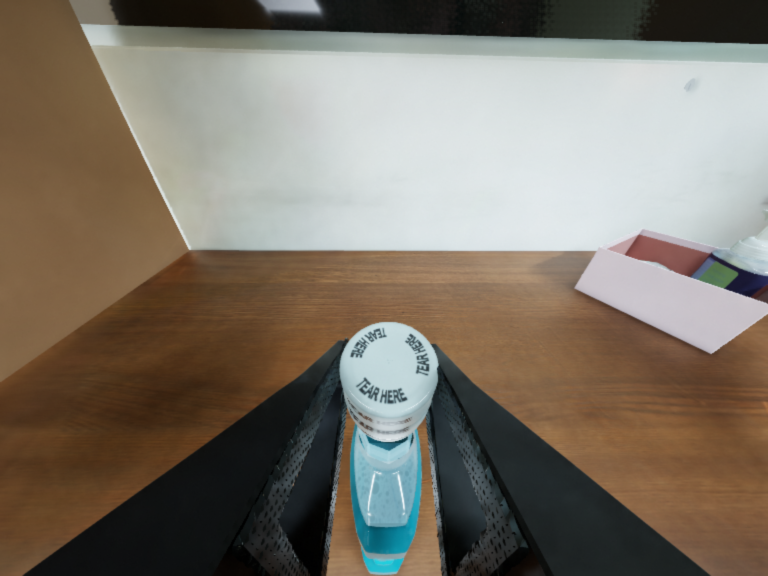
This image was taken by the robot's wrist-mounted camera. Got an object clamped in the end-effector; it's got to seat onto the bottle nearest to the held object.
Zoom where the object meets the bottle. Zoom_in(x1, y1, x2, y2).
zoom_in(290, 290, 470, 470)
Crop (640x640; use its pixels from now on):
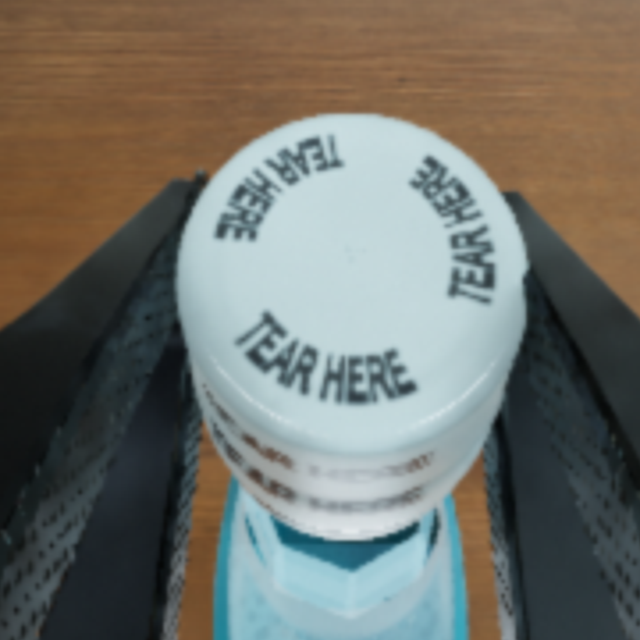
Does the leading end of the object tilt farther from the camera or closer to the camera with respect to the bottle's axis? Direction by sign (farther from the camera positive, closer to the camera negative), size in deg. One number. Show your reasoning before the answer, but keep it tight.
If it were straight, the object would be seen about 29° from end-on
It's seen about 18° from end-on
Its top leans 29 - 18 = 11° closer to the camera, so its leading end points farther from the camera
So: 11
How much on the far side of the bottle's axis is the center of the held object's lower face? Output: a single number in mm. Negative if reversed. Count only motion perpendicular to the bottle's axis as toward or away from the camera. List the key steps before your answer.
Leading end at (346, 379), bottle at (344, 466)
Gap along the axis ≈ 20.9 mm
Pushed straight on, it lands at (343, 464)
Its miss has a component of 2.8 px farther from the camera
Scale that way ≈ 8.06 px/mm
Offset = 2.8 / 8.06 = 0.3 mm
So: 0.3
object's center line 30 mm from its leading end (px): (352, 265)
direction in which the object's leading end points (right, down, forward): [0.00, 0.68, 0.73]
